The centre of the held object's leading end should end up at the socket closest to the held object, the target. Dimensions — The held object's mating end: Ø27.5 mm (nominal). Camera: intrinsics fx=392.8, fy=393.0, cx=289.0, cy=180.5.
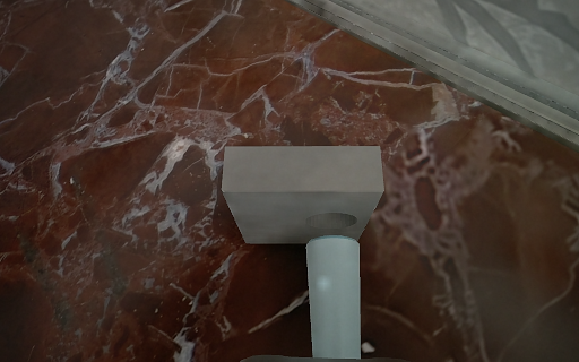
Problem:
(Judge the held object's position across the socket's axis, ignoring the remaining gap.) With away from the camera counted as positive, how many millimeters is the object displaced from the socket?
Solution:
-6 mm
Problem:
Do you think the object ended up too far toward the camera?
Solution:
Yes
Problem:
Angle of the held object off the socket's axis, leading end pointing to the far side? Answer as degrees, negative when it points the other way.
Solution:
2.0
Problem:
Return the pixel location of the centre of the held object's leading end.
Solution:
(332, 240)
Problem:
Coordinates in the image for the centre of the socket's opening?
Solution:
(331, 221)
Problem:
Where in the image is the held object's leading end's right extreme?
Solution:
(357, 240)
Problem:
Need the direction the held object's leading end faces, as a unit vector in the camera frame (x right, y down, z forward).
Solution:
[0.01, -0.90, 0.44]
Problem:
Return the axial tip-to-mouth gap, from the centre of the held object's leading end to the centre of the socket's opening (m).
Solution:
0.013
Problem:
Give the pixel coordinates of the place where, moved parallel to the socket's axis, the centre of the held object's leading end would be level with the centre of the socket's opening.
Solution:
(331, 217)
